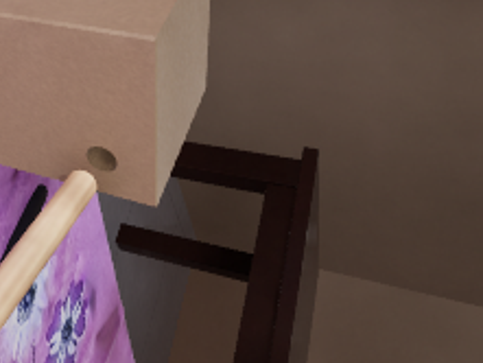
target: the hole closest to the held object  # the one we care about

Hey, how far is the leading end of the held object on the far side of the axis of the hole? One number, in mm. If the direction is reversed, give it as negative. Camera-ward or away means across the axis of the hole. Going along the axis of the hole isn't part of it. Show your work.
Leading end at (84, 181), hole at (101, 159)
Gap along the axis ≈ 4.2 mm
Pushed straight in, it lands at (90, 170)
Its miss has a component of 15.1 px away from the camera
Scale that way ≈ 2.57 px/mm
Offset = 15.1 / 2.57 = 5.9 mm
Answer: 5.9

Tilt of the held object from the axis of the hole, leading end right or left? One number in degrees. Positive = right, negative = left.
5

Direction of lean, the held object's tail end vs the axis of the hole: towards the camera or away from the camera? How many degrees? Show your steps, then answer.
Leading end at (84, 181)
30 mm back along its center line: (26, 259)
If it were straight, that would be at (32, 276)
The difference has a component of 9.4 px towards the camera
At about 2.41 px/mm, that's 9.4 / 2.41 = 3.9 mm
Its tail end leans asin(3.9 / 30) = 7° that way, so its leading end points away from the camera
Answer: towards, 7 degrees
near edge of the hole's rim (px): (106, 149)
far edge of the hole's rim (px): (96, 168)
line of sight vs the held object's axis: 44 degrees
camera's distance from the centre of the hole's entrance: 16.3 cm
